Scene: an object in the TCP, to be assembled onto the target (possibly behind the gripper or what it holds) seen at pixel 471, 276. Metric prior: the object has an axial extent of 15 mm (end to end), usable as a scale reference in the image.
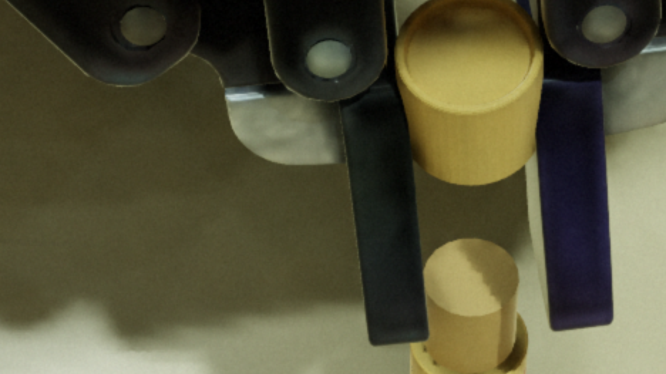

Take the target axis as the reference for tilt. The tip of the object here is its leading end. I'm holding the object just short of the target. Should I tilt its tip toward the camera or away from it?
Toward the camera.
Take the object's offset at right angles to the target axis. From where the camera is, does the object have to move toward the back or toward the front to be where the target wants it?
back
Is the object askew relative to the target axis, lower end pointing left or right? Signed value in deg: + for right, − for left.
+2.3
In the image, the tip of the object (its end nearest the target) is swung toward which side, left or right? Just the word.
right
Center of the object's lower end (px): (472, 126)
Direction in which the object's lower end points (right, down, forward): [0.10, 0.47, 0.87]
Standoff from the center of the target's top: 32.0 mm
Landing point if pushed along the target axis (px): (466, 292)
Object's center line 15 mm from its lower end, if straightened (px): (475, 34)
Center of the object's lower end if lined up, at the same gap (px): (477, 109)
